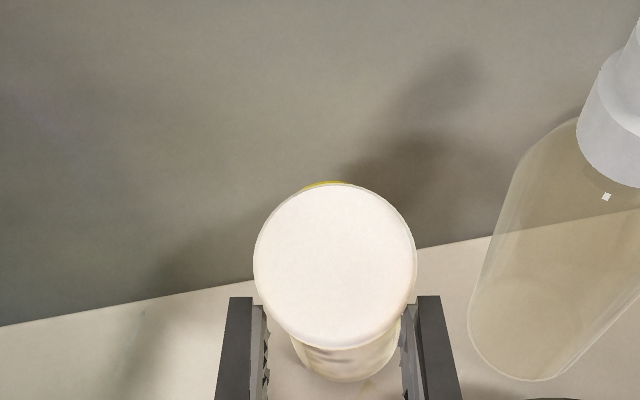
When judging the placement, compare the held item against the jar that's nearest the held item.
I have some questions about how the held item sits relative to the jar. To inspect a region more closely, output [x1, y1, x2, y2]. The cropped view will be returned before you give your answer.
[180, 60, 520, 400]
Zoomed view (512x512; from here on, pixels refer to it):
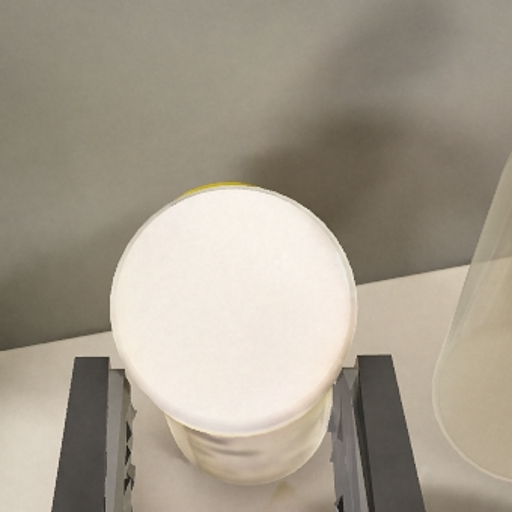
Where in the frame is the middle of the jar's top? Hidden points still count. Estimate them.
(226, 256)
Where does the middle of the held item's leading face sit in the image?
(235, 319)
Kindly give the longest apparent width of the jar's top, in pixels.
171 px
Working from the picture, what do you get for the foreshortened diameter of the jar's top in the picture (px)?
153 px
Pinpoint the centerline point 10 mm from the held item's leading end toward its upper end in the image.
(233, 306)
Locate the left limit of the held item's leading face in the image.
(122, 336)
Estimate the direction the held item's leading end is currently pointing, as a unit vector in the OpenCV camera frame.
[0.05, 0.27, 0.96]
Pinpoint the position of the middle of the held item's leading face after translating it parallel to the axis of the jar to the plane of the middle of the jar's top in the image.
(238, 341)
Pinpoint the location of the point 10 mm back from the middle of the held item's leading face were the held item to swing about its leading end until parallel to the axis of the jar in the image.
(231, 289)
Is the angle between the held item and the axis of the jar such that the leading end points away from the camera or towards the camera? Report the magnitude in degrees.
away, 13°
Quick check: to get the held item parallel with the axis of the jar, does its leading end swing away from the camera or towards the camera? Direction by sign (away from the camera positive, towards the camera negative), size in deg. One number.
-13
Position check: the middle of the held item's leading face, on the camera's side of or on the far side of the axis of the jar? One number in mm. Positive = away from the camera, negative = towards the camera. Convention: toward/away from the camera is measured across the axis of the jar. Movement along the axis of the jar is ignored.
-13.8
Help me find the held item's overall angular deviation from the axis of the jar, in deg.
13°
